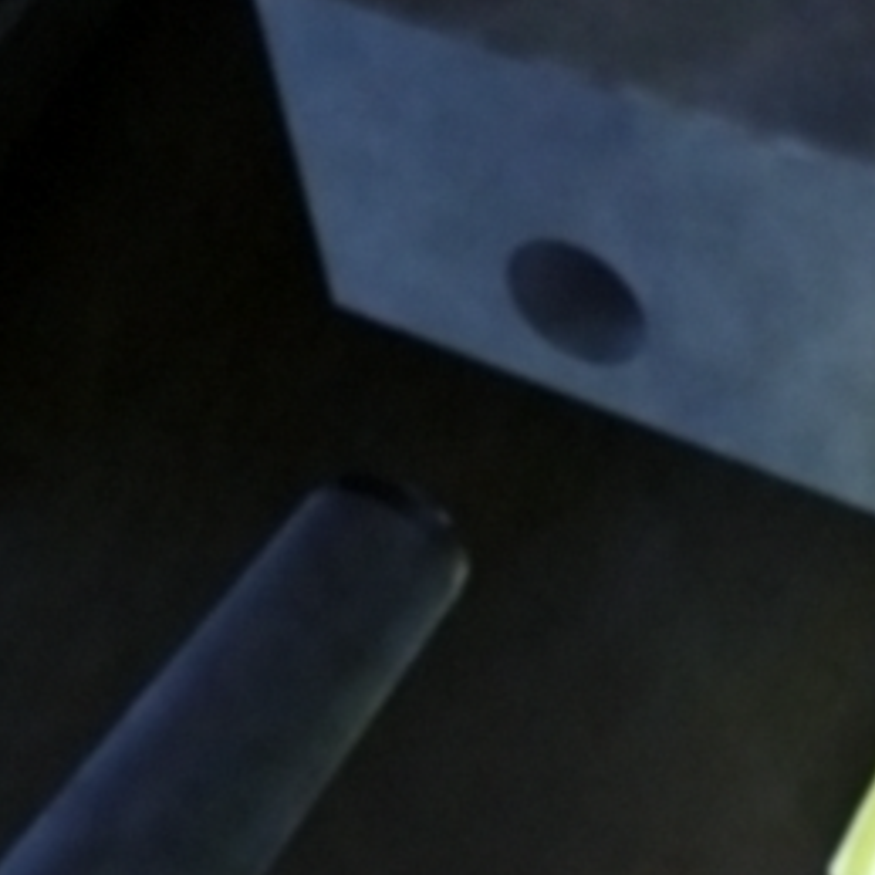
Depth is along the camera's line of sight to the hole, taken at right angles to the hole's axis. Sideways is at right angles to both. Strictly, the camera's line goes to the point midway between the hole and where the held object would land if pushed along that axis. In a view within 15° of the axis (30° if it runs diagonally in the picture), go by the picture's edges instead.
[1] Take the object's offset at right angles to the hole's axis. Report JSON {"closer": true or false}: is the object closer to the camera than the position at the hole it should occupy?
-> {"closer": true}

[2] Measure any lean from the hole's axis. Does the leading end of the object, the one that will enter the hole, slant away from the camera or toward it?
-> away

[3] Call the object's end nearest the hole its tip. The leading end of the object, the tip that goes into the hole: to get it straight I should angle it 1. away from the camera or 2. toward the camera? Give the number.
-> 2
